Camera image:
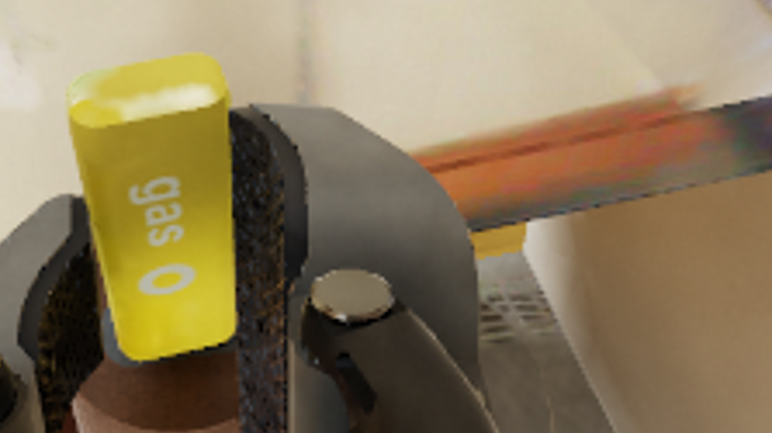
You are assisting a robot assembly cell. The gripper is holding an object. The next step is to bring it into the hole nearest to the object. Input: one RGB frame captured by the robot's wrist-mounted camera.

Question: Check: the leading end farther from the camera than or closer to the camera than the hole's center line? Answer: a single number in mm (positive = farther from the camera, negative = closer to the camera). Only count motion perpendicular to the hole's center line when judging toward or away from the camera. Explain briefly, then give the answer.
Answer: Leading end at [177, 329], hole at [177, 323]
Gap along the axis ≈ 1.7 mm
Pushed straight in, it lands at [177, 335]
Its miss has a component of 12.1 px closer to the camera
Scale that way ≈ 4.65 px/mm
Offset = 12.1 / 4.65 = 2.6 mm
Answer: -2.6

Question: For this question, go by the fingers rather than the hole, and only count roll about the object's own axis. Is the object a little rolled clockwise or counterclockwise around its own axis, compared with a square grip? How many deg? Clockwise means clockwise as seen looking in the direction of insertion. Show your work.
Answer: Across its leading end, its midline runs from [120, 342] to [232, 317]
Square in the fingers, that would run from [119, 334] to [234, 325]
So it's rolled about 10° counterclockwise
Answer: 10° counterclockwise

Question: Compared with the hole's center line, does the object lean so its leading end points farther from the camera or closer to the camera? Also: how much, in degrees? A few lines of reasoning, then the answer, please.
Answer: If it were straight, the object would be seen about 34° from end-on
It's seen about 30° from end-on
Its tail end leans 34 - 30 = 4° closer to the camera, so its leading end points farther from the camera
Answer: 4° farther

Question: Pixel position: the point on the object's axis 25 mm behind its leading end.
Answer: [166, 249]

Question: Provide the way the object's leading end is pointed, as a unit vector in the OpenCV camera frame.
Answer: [0.03, 0.65, 0.76]

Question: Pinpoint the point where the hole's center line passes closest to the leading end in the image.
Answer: [177, 317]
